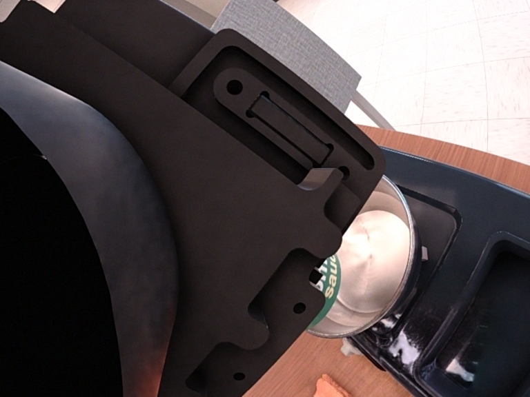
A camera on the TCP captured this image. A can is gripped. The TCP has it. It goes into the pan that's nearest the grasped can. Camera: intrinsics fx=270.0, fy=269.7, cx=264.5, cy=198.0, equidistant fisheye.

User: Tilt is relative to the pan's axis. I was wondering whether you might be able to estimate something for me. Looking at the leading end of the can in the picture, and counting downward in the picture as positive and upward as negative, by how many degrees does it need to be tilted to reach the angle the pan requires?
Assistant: -11°
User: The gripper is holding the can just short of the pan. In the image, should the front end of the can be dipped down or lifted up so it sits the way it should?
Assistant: up
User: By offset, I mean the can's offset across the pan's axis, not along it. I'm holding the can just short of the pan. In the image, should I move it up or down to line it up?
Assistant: up
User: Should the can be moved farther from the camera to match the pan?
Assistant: No
